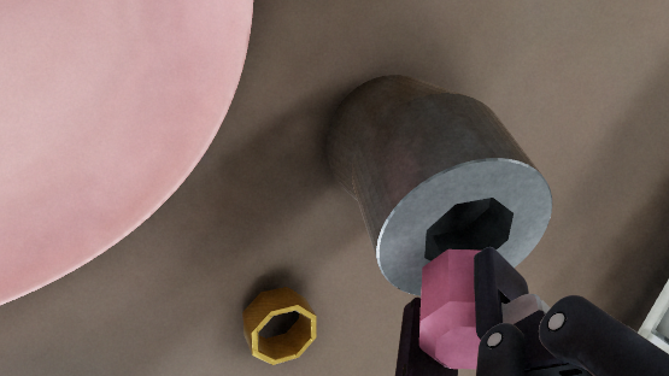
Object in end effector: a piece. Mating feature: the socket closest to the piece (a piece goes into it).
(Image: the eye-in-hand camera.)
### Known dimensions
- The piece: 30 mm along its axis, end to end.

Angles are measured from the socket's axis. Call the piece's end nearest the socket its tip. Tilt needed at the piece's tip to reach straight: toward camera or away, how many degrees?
Toward, 16°
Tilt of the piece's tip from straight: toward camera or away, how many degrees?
Away, 16°
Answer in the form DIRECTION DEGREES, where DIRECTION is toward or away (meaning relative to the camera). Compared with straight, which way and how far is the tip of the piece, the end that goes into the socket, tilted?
away 16
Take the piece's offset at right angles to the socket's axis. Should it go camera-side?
Yes.
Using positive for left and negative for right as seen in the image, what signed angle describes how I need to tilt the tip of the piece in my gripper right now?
14°
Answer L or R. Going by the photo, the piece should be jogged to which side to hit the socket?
R
